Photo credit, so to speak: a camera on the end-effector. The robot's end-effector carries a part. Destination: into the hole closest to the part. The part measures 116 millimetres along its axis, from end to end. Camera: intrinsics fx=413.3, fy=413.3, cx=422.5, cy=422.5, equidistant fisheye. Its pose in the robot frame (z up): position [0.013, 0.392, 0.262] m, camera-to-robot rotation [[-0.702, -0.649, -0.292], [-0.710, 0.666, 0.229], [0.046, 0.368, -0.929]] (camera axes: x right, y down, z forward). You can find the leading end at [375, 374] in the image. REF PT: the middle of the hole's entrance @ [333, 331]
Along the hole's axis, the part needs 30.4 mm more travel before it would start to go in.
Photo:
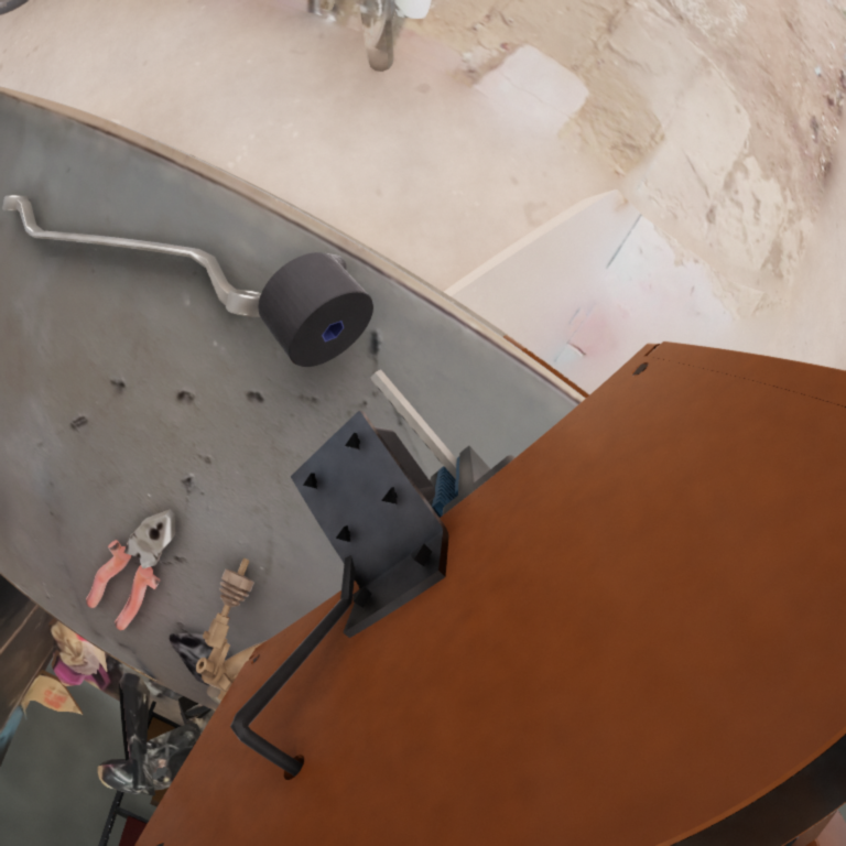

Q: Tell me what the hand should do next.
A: Tilt the part's back end 9 degrees towards the camera, pivoting on its leading end. Move the part 0.002 m left and 0.004 m towards the camera. Then slide it straight in.
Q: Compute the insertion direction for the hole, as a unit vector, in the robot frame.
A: [0.86, 0.00, -0.51]
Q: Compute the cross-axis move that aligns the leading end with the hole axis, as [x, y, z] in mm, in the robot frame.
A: [2.2, 1.4, 3.7]
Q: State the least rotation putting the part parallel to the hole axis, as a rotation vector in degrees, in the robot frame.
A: [1, 9, 1]
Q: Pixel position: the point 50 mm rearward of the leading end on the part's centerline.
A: [445, 455]
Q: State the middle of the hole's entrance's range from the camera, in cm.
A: 20.5 cm
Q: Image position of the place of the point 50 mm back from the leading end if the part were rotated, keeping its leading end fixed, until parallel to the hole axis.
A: [444, 456]
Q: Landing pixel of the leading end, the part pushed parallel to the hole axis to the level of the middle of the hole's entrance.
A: [339, 331]
